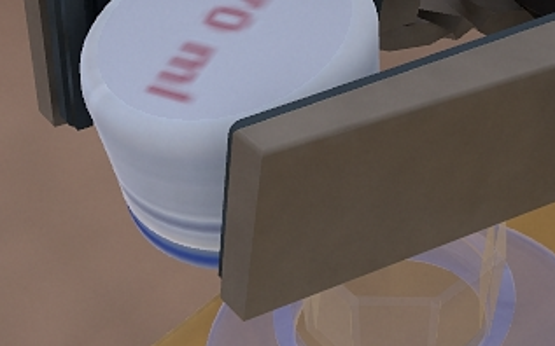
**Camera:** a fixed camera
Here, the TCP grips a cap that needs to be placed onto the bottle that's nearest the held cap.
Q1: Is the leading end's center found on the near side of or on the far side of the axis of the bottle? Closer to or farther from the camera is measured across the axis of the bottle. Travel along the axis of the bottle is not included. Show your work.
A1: Leading end at (251, 168), bottle at (400, 224)
Gap along the axis ≈ 6.9 mm
Pushed straight on, it lands at (258, 205)
Its miss has a component of 36.4 px to the far side
Scale that way ≈ 5.63 px/mm
Offset = 36.4 / 5.63 = 6.5 mm
Answer: Far side

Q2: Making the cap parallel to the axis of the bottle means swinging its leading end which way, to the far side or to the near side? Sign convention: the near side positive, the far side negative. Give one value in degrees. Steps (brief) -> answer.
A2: If it were straight, the cap would be seen about 46° from end-on
It's seen about 46° from end-on
Its top leans 46 - 46 = 0°
Answer: 0

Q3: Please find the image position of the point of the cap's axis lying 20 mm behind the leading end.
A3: (222, 33)

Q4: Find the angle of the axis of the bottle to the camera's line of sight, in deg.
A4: 41°

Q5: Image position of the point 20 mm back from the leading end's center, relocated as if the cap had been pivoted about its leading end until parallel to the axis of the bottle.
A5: (224, 31)

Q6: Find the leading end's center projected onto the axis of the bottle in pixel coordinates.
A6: (402, 186)

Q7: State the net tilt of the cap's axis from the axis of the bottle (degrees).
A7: 1°
